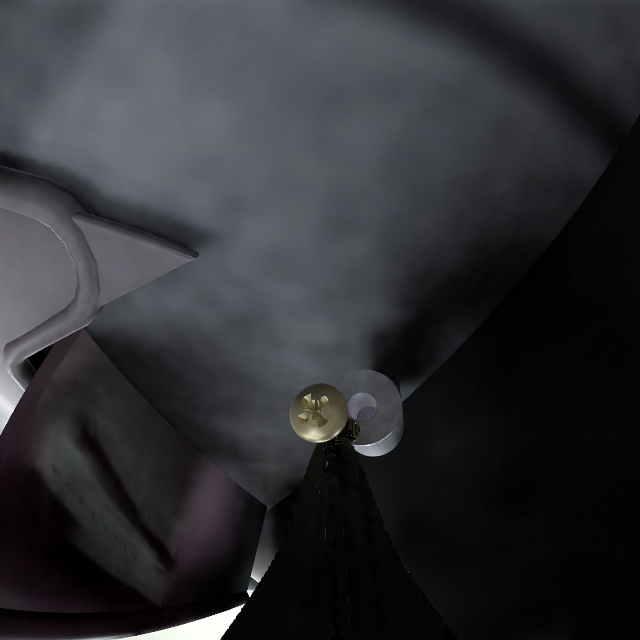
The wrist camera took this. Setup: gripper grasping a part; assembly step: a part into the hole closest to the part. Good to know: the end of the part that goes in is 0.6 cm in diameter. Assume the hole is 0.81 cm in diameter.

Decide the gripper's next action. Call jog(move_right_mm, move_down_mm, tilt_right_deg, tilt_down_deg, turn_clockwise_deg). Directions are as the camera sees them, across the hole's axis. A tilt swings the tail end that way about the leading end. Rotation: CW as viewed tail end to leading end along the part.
jog(3.3, -7.2, 5, 0, 0)
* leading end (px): (349, 431)
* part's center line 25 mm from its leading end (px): (318, 412)
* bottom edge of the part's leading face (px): (349, 442)
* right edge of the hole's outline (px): (376, 405)
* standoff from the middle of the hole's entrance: 2 mm
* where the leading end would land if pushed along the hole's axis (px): (350, 432)
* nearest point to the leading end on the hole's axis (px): (360, 404)
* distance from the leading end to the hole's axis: 8 mm
